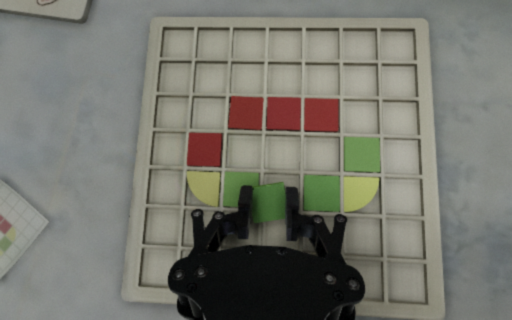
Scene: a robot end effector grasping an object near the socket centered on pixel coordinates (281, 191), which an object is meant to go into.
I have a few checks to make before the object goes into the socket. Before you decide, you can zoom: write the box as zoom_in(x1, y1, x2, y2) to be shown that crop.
zoom_in(230, 120, 350, 240)
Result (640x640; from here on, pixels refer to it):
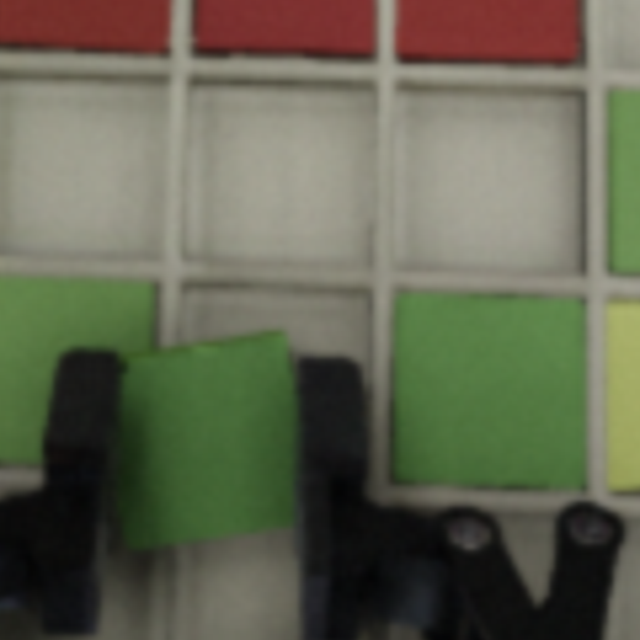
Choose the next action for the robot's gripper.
Tilt the object's back end 18° toward the top of the picture, pivoting on its leading end. Roll it 12° clockwise, as seen from its back end. Move the object 9 mm right and 7 mm toward the top of the picture. Then slide it straight in.
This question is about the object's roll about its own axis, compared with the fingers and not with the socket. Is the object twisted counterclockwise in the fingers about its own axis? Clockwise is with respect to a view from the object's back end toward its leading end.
yes
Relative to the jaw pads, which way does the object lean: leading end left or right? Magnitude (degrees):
Unclear from this view: probably between 21° left and 23° right. A closer look or another angle would help.
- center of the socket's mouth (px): [274, 382]
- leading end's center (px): [206, 436]
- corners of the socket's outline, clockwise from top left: [181, 282], [374, 289], [370, 485], [174, 476]
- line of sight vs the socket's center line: 3°
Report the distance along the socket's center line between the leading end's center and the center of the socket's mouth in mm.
Unclear when looking along the axis: roughly 0 to 14 mm. A look from the side would help.
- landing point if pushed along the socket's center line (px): [206, 435]
